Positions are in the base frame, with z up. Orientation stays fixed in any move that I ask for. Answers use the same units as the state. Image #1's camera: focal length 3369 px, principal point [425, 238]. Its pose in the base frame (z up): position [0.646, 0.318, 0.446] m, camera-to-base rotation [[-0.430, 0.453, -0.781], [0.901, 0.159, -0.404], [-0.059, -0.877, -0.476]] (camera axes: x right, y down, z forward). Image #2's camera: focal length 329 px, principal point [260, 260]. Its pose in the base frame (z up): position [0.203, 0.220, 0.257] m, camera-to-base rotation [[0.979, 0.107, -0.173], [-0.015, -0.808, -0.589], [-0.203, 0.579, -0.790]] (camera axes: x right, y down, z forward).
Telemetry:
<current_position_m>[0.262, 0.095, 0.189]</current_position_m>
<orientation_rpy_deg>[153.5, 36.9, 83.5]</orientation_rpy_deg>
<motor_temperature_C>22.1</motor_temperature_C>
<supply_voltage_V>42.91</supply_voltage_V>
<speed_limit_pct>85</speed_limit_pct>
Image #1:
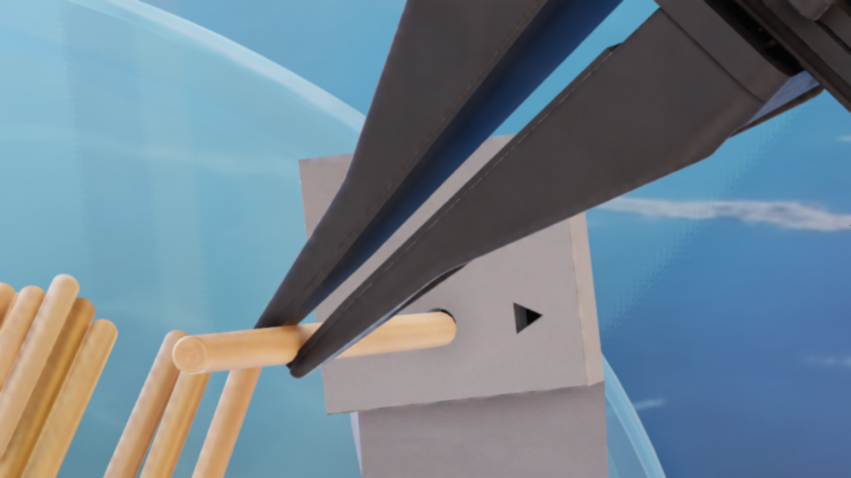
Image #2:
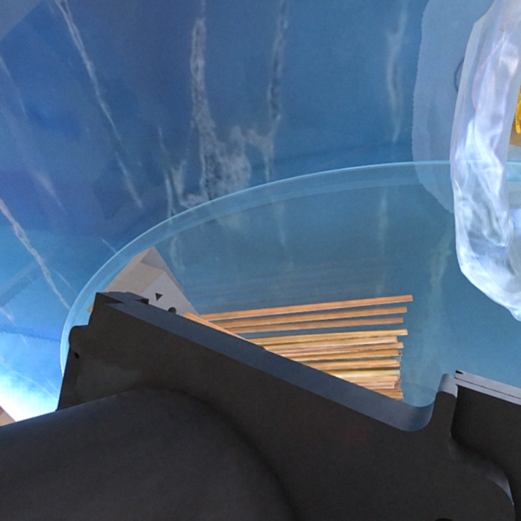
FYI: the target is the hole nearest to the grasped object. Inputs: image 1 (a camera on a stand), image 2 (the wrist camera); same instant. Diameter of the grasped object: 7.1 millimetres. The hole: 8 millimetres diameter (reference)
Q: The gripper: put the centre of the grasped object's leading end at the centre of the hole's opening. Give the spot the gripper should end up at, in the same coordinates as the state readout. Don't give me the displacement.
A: [0.243, 0.085, 0.177]
